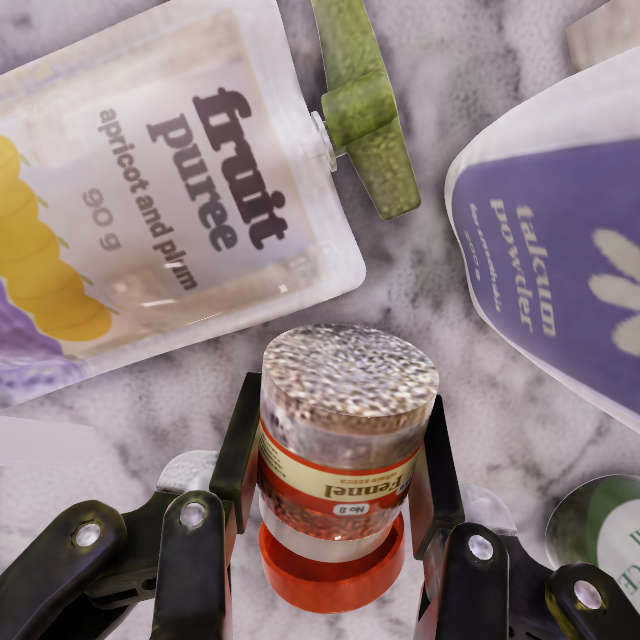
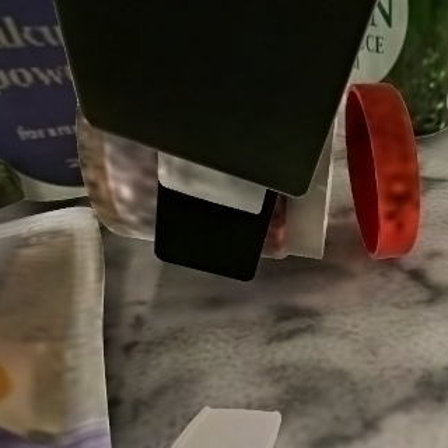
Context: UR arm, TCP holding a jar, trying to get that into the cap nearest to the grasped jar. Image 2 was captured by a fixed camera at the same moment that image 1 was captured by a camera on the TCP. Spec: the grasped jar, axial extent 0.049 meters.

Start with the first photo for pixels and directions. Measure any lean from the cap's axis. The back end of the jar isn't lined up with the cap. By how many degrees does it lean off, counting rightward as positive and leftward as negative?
+13°
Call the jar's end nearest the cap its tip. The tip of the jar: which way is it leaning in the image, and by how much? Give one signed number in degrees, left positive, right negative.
13°
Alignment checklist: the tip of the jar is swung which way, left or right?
left
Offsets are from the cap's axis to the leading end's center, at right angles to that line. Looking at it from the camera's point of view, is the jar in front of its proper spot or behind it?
behind
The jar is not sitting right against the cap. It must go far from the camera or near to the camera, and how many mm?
Near to the camera, by 0.7 mm.
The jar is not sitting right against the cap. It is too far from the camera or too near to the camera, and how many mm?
Too far from the camera, by 0.7 mm.
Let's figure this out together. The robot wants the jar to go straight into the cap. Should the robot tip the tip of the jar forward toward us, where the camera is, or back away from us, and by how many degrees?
Forward toward us, 11 degrees.
